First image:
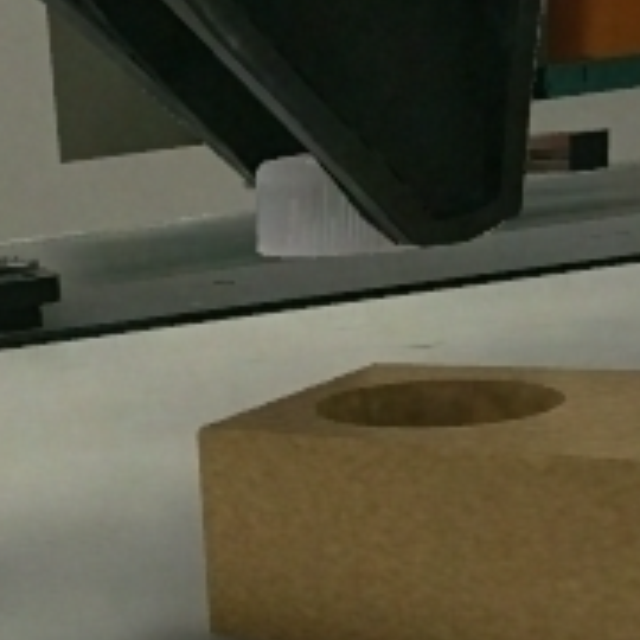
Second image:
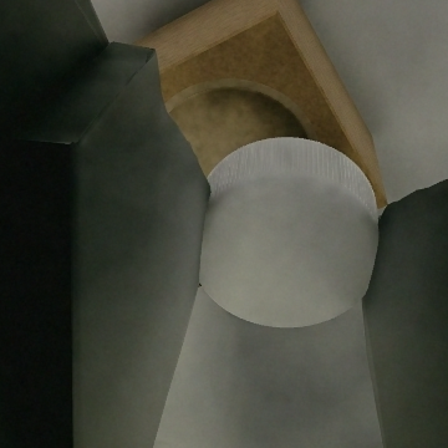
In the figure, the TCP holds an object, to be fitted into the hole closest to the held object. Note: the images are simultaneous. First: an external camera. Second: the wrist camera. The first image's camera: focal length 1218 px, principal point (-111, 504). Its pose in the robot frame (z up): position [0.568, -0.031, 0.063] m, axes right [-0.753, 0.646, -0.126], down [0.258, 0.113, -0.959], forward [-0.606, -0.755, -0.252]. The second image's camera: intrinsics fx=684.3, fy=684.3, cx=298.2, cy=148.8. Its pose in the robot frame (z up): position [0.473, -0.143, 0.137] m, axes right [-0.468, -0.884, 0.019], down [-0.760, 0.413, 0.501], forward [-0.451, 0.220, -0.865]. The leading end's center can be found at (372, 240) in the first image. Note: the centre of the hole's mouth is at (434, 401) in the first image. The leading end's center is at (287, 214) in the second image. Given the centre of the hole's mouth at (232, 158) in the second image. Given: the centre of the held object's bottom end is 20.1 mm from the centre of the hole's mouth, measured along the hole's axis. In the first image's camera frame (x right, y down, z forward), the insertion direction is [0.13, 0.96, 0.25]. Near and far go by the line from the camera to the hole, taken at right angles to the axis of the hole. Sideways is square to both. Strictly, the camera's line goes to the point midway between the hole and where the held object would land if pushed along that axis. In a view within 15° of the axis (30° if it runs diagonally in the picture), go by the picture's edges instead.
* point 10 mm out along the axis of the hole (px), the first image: (433, 322)
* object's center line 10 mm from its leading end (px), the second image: (286, 254)
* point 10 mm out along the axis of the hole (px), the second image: (229, 188)
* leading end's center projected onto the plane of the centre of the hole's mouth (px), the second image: (286, 150)
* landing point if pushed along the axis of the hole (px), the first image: (376, 393)
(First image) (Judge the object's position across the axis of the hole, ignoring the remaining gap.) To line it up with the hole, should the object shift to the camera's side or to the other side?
the camera's side
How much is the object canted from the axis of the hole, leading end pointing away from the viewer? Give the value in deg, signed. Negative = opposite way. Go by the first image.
+1
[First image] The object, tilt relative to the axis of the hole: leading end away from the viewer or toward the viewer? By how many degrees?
away, 1°
